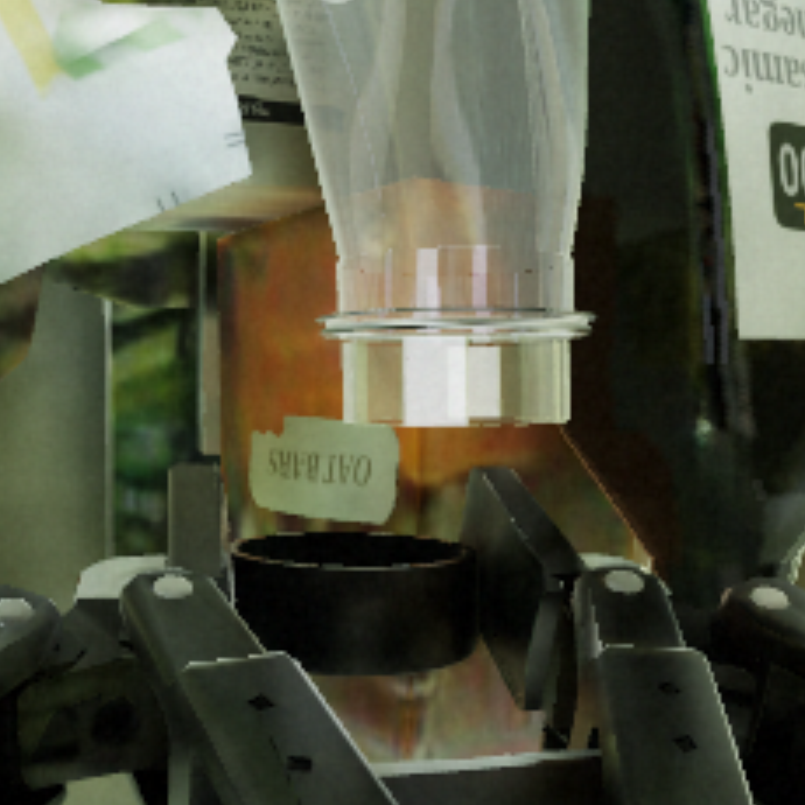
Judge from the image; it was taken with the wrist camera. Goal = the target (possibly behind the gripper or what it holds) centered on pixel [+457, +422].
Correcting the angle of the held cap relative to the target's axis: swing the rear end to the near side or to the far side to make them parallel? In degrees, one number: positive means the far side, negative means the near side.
-1

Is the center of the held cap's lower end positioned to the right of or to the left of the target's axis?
left

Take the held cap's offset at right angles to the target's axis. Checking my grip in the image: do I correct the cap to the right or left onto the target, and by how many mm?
Right, 16 mm

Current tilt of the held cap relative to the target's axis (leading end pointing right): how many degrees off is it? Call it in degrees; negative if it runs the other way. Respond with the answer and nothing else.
0

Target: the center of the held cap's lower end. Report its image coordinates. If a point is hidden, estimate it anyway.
[351, 546]

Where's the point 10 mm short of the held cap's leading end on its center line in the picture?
[349, 611]

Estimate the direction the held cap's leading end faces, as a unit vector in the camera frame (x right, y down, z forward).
[-0.01, -1.00, -0.03]

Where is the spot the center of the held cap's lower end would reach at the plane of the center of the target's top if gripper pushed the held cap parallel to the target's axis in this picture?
[351, 422]
